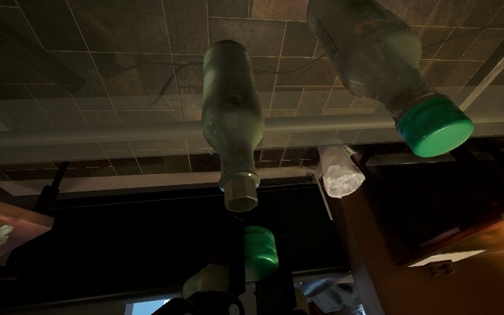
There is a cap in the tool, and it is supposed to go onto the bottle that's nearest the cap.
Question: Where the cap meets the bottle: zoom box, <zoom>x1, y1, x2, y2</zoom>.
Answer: <zoom>200, 180, 310, 290</zoom>
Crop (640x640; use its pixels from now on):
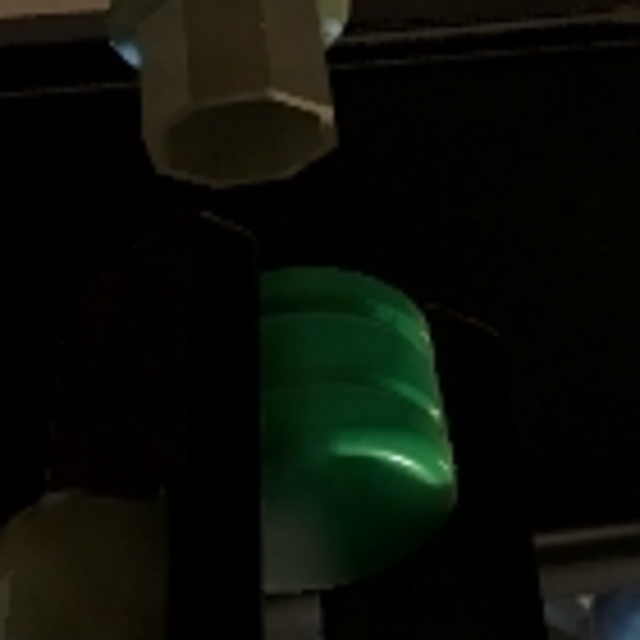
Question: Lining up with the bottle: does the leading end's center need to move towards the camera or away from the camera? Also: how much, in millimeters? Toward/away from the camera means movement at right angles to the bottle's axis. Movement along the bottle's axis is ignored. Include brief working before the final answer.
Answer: Leading end at (293, 350), bottle at (242, 141)
Gap along the axis ≈ 21.4 mm
Pushed straight on, it lands at (269, 145)
Its miss has a component of 7.4 px away from the camera
Scale that way ≈ 4.56 px/mm
Offset = 7.4 / 4.56 = 1.6 mm
So: 1.6 mm towards
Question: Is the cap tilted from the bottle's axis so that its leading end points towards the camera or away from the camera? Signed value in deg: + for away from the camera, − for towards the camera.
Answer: 14
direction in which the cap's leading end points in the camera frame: [-0.10, -0.61, 0.79]
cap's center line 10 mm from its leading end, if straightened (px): (306, 461)
